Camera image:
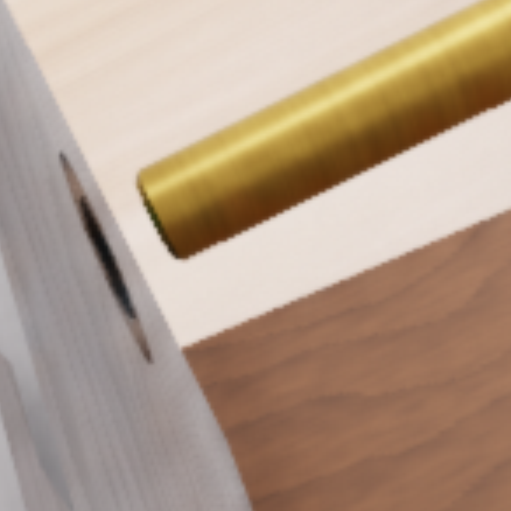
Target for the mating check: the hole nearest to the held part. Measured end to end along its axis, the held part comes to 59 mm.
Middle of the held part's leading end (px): (154, 219)
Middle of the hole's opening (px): (104, 258)
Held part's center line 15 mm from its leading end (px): (327, 133)
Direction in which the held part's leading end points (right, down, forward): [-0.89, 0.44, 0.09]
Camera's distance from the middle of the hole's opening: 13.0 cm
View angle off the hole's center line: 85°
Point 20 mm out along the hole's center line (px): (343, 161)
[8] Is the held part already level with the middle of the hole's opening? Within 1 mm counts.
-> No
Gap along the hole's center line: 5 mm
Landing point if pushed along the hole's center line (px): (98, 241)
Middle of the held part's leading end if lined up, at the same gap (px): (160, 235)
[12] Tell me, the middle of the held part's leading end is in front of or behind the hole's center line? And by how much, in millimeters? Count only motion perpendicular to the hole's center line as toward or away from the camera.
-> Unclear from this view: probably between 2 mm in front and 12 mm behind. I'd look again from closer, or from another side.
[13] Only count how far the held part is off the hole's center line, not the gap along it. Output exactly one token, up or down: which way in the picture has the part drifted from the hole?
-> up
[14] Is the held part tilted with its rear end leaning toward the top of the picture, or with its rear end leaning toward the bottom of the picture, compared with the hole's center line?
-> Up
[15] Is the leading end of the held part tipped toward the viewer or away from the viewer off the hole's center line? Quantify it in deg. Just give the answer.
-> 2° away
